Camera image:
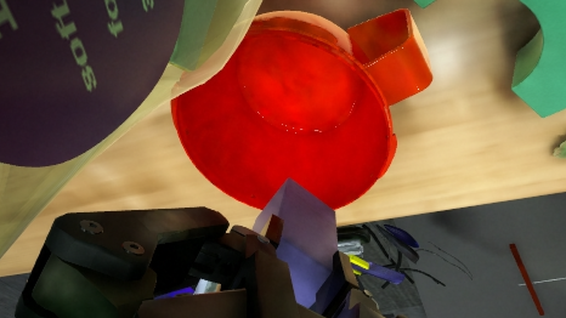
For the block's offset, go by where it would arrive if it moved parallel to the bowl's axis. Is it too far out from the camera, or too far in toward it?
Too far out from the camera, 27.5 mm.
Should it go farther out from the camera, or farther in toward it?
Farther in toward the camera, 27.5 mm.
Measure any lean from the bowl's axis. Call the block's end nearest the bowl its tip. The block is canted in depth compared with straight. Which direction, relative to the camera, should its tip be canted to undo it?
Toward the camera
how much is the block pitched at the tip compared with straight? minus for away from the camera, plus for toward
-24°
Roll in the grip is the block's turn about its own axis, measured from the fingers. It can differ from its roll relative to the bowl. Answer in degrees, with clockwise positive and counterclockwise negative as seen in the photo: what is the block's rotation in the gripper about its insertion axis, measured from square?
+7°
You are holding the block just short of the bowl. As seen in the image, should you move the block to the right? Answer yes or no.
No
